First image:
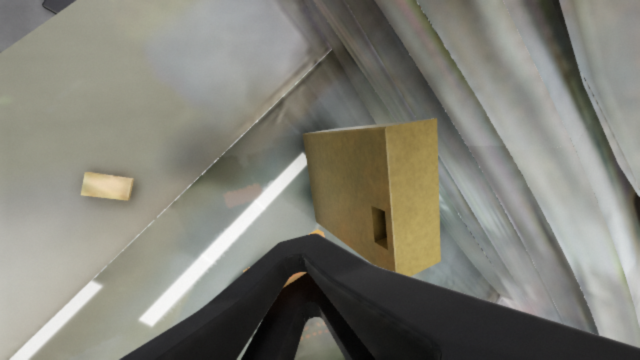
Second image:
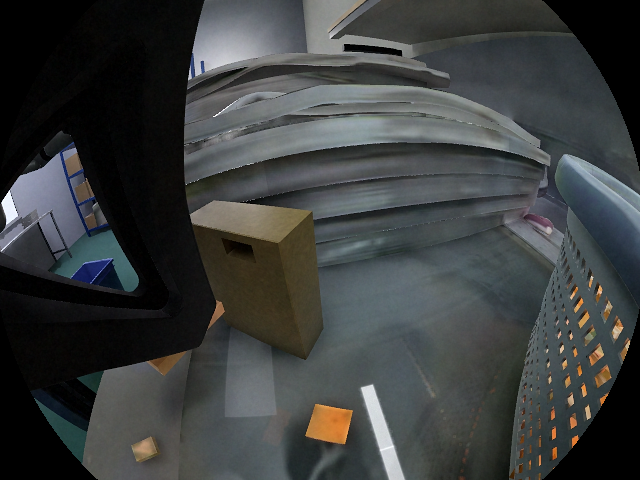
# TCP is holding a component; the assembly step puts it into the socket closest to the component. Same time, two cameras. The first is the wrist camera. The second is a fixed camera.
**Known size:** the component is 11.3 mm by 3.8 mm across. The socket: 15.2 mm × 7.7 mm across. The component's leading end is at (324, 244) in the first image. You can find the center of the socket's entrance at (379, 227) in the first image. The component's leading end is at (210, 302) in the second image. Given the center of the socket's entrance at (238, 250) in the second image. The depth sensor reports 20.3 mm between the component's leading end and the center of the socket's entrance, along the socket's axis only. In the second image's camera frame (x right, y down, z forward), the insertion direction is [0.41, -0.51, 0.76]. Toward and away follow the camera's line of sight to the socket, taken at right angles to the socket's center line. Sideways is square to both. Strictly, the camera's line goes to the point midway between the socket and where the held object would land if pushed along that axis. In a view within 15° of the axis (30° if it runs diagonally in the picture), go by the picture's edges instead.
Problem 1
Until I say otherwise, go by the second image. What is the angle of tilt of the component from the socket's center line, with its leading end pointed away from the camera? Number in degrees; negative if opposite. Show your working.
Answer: If it were straight, the component would be seen about 71° from end-on
It's seen about 61° from end-on
Its rear end leans 71 - 61 = 10° towards the camera, so its leading end points away from the camera
So: 10
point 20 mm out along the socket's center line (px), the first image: (332, 244)
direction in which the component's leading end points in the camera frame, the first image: [0.80, -0.35, 0.49]
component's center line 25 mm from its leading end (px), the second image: (156, 354)
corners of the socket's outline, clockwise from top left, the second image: (221, 237), (251, 245), (256, 263), (226, 254)
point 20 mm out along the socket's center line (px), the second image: (198, 284)
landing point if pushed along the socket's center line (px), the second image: (247, 266)
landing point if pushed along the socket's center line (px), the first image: (369, 227)
